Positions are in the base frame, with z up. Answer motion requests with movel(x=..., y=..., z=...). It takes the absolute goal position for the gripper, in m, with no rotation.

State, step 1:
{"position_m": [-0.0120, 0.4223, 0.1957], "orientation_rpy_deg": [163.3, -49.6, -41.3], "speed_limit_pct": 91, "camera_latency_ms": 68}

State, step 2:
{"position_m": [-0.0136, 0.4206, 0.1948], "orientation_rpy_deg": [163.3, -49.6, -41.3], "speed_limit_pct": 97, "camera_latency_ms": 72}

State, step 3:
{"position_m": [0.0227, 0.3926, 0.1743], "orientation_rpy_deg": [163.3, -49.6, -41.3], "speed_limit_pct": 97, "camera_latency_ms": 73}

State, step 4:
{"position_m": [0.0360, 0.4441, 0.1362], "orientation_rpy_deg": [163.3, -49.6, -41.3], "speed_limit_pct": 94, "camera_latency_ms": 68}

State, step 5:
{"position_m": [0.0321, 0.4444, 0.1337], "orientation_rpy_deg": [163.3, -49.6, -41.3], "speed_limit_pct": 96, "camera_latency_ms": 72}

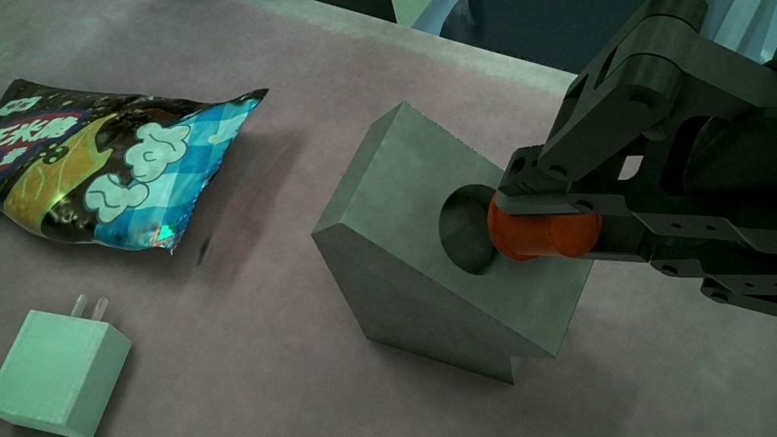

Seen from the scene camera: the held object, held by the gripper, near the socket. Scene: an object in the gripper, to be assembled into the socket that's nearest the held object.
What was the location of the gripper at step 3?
[0.0227, 0.3926, 0.1743]
